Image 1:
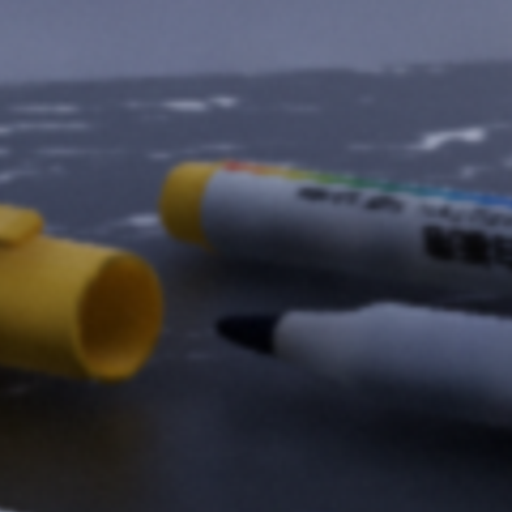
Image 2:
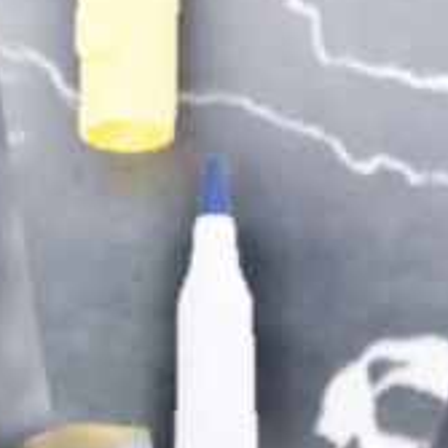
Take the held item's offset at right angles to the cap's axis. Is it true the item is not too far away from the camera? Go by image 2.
No
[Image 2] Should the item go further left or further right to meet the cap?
left
